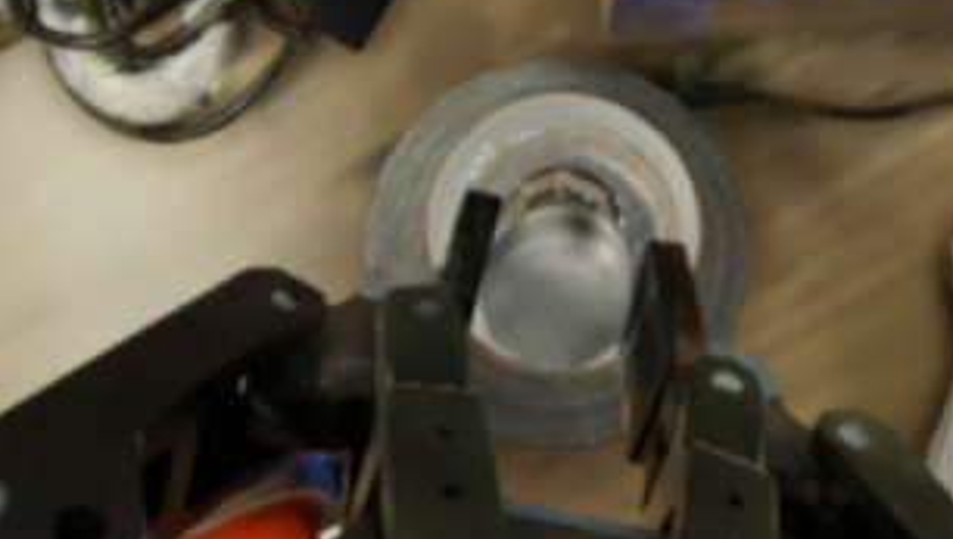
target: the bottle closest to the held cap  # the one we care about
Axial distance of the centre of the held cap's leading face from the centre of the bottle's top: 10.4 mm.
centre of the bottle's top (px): (559, 228)
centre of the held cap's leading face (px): (558, 273)
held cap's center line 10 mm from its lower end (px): (558, 299)
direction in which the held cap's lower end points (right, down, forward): [-0.03, -0.27, 0.96]
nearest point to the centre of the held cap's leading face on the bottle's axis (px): (558, 226)
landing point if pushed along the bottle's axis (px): (559, 273)
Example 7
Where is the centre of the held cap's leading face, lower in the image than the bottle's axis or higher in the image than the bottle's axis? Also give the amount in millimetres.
lower, 8.5 mm
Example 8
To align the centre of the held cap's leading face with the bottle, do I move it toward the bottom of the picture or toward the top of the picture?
up
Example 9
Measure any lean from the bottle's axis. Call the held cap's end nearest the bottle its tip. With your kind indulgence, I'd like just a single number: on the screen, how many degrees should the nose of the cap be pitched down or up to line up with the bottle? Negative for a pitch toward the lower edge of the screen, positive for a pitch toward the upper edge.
-26°
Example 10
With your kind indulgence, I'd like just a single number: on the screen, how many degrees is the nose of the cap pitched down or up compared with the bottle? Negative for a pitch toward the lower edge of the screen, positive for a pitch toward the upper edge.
+26°
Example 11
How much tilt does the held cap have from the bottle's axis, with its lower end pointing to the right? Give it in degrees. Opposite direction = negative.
0
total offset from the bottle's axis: 8.5 mm
